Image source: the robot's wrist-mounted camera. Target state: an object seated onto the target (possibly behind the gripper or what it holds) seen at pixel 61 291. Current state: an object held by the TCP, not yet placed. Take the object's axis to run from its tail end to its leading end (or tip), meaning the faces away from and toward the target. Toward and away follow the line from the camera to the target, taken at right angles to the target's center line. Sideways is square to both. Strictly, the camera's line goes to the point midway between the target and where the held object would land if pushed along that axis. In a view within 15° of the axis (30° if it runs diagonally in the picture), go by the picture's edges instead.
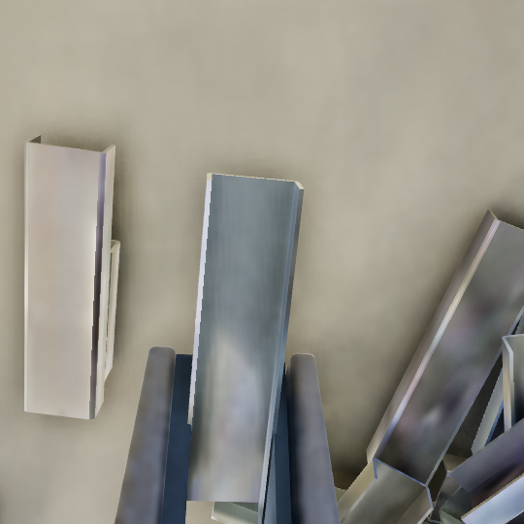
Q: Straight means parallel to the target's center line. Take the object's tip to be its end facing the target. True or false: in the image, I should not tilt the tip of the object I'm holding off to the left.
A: True

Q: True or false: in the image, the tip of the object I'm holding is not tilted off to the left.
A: False

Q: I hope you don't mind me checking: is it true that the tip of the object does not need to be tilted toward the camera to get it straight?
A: No

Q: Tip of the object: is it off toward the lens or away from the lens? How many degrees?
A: Away from the lens, 8°

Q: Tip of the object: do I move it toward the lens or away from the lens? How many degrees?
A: Toward the lens, 8°

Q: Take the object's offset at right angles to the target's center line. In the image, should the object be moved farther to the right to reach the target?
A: No

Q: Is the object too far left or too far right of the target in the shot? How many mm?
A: Right, 27.9 mm
